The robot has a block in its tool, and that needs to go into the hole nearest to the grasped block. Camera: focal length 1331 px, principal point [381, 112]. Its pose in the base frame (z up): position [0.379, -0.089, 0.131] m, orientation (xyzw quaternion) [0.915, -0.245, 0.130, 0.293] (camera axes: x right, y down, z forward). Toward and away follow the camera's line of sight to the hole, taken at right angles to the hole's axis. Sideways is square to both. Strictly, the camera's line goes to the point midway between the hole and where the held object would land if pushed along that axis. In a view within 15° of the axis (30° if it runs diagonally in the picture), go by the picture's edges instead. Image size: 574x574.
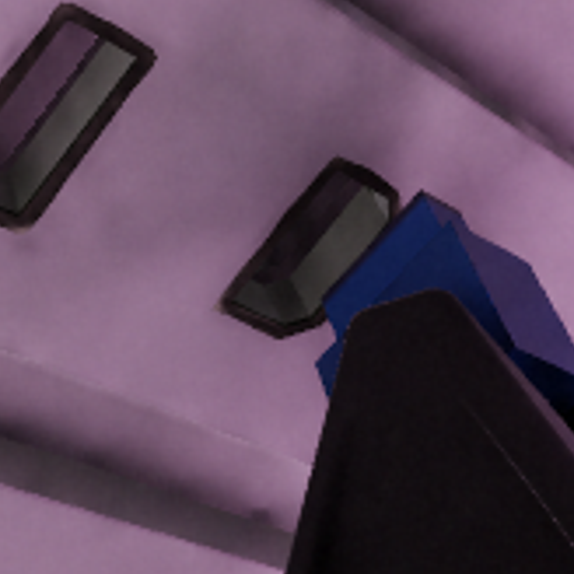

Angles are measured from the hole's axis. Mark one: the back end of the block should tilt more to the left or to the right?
right

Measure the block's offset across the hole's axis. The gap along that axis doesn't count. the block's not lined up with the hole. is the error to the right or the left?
to the right

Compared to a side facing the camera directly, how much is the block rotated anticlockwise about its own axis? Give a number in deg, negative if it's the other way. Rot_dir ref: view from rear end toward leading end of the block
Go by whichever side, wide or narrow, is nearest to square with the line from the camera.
29

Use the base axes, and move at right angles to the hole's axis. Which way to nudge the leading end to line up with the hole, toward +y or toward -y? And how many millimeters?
2 mm -y

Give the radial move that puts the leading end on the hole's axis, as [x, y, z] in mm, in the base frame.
[-6.9, -1.9, 0.0]

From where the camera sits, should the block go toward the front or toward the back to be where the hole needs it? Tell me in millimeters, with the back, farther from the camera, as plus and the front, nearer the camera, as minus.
+2 mm

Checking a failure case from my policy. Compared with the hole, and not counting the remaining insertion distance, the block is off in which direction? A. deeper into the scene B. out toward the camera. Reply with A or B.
B

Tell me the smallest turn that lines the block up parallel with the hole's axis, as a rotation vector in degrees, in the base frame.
[-3, 7, 0]

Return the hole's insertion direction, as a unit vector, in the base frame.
[0.00, 0.00, -1.00]

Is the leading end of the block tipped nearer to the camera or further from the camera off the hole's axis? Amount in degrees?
3 deg nearer

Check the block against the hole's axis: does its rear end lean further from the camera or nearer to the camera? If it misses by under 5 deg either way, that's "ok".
ok

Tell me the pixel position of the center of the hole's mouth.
[318, 254]

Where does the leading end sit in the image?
[395, 257]

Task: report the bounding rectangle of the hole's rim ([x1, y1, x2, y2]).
[235, 173, 391, 326]

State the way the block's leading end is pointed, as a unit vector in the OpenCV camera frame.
[-0.29, -0.57, 0.77]

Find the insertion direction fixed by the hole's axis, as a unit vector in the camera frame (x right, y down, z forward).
[-0.38, -0.47, 0.79]

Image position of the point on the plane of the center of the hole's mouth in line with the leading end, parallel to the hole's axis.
[363, 211]

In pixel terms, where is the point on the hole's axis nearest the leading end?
[348, 303]

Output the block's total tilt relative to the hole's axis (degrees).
7
